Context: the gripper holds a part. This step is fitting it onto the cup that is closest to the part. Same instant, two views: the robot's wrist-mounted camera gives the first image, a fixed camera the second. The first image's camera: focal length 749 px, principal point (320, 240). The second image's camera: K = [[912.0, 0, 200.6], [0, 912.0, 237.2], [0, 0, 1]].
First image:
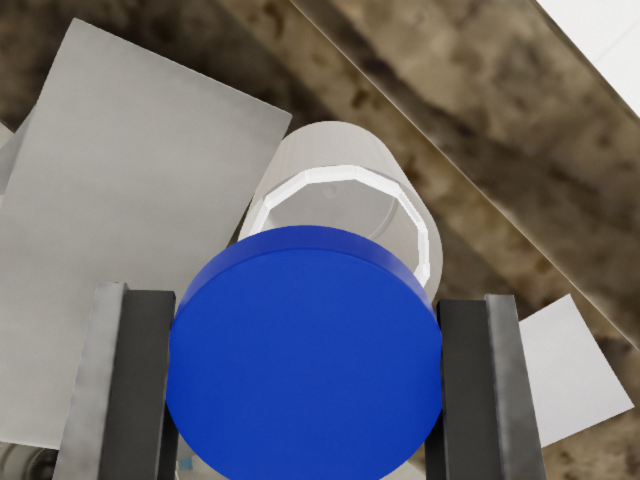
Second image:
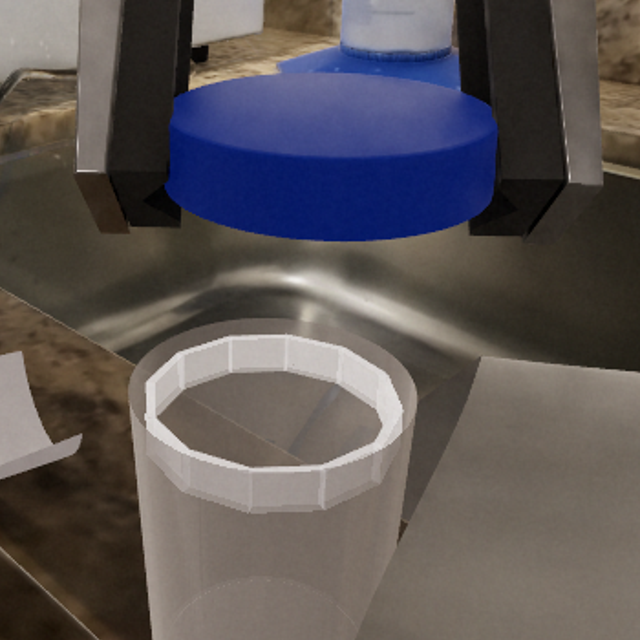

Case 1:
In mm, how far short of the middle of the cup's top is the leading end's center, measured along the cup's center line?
34.4 mm
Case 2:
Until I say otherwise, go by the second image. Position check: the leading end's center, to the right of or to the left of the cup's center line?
right
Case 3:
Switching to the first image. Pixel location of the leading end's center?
(305, 351)
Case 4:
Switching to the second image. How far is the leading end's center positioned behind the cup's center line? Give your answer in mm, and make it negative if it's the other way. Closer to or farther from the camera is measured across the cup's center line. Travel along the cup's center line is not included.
2.8
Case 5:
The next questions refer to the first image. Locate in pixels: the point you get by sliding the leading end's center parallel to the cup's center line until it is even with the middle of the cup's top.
(305, 272)
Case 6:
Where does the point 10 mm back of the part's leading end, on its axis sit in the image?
(305, 381)
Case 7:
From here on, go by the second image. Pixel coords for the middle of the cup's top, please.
(270, 395)
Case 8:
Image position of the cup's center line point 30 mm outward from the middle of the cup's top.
(274, 213)
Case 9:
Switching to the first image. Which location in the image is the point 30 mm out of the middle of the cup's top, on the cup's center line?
(346, 326)
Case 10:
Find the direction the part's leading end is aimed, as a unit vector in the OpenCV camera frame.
[-0.02, -0.35, 0.94]
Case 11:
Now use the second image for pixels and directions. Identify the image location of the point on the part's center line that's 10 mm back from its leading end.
(328, 109)
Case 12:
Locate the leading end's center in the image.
(324, 178)
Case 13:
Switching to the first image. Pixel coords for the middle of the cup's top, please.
(338, 261)
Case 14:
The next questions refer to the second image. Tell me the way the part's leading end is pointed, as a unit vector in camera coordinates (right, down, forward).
[0.01, 0.92, 0.39]
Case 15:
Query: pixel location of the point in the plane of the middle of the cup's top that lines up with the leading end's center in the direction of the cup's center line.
(316, 387)
